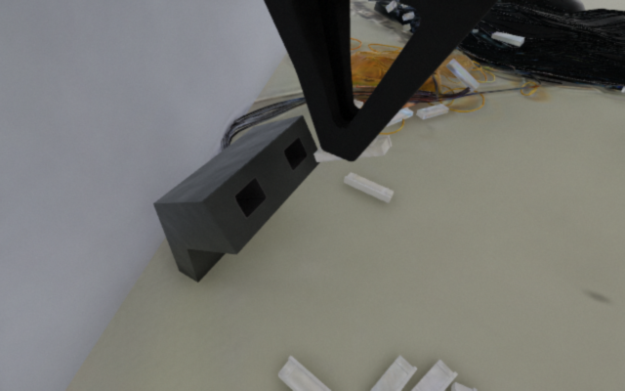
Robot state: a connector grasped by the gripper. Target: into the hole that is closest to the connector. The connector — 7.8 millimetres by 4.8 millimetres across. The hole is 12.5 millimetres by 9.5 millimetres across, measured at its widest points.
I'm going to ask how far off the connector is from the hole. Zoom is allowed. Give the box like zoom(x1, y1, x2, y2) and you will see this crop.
zoom(260, 90, 390, 220)
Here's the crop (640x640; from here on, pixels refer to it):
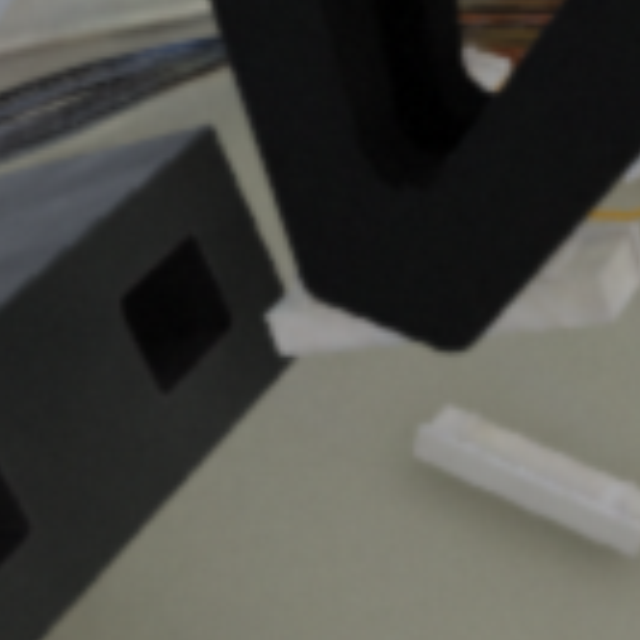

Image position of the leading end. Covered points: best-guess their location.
[286, 312]

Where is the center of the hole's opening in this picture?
[178, 313]

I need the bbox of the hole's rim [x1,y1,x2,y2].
[115, 231, 235, 398]

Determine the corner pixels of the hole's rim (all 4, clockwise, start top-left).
[115, 302], [192, 231], [235, 323], [163, 398]

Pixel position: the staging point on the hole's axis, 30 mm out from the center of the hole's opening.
[473, 269]

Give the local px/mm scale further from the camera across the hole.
7.5

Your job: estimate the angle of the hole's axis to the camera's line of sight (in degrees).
49.1

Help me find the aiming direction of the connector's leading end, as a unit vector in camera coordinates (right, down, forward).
[-0.81, 0.03, 0.58]

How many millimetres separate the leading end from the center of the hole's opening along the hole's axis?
9 mm

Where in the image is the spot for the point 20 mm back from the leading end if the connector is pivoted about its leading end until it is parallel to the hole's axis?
[488, 284]

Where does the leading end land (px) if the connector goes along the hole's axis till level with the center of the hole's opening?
[206, 324]

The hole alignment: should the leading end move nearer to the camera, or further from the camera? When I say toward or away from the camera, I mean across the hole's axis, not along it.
nearer

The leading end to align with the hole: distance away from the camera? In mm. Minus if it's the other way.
-4

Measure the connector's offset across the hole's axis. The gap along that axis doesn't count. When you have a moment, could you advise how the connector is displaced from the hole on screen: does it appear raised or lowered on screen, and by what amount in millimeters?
Lowered, 1 mm

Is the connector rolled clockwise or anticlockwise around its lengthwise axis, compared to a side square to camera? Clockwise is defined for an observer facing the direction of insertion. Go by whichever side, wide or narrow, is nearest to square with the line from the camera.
anticlockwise

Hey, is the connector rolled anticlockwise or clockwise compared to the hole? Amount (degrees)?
2.1° clockwise

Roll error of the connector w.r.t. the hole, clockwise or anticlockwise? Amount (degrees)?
2.1° clockwise

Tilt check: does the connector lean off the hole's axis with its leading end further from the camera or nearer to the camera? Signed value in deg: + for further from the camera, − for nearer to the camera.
-3.0

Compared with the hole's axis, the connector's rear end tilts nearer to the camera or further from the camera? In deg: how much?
3.0° further
